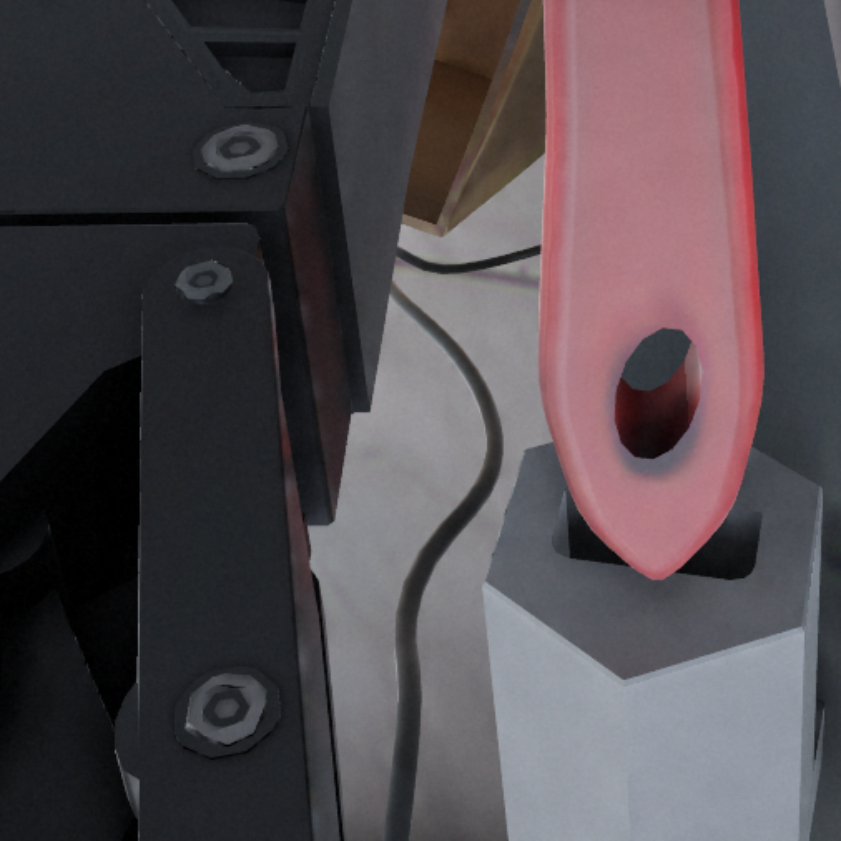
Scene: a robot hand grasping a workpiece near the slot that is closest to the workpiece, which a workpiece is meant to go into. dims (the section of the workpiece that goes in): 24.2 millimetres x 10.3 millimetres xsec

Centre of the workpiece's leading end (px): (656, 553)
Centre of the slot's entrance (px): (656, 532)
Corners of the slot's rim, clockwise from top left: (565, 485), (763, 511), (752, 583), (546, 555)
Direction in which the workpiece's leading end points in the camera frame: [0.05, 0.85, 0.52]
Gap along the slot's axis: 9.5 mm
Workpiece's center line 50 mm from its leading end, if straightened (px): (645, 218)
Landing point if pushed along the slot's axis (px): (657, 608)
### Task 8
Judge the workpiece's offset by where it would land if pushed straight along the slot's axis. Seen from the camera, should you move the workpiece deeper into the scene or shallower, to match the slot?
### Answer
Deeper
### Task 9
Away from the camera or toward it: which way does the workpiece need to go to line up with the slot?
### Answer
away
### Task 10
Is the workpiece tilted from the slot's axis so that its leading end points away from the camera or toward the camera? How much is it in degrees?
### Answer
Toward, 0.3 deg
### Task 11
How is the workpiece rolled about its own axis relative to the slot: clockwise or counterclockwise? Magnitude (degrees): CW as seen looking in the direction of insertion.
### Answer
Counterclockwise, 11.0 deg
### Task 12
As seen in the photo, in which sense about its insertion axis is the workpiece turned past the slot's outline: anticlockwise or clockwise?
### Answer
anticlockwise
